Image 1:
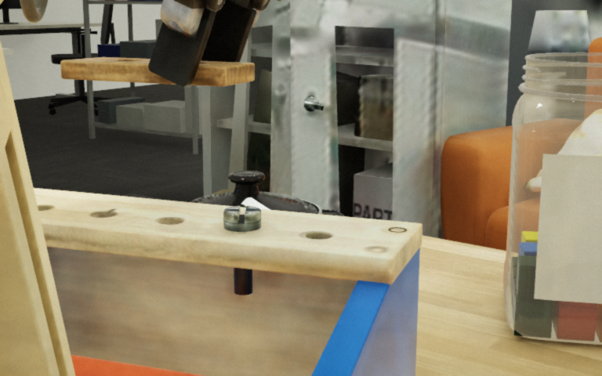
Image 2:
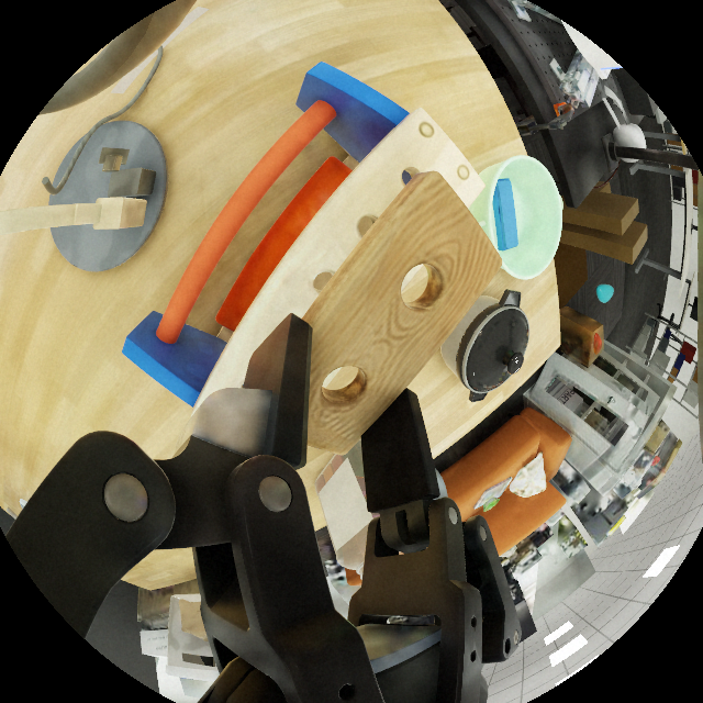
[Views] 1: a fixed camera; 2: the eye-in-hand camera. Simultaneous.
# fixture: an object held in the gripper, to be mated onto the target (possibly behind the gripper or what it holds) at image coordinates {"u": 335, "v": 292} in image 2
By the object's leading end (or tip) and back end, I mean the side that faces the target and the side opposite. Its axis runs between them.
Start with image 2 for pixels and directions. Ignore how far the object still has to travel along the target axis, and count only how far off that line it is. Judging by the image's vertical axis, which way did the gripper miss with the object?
Up
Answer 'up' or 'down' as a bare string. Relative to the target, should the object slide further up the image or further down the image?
down
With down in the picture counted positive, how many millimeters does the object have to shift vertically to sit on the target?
9.9 mm
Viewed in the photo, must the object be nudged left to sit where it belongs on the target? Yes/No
No
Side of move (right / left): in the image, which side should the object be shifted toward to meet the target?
Right
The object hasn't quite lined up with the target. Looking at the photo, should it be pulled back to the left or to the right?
It should be pulled back to the right.
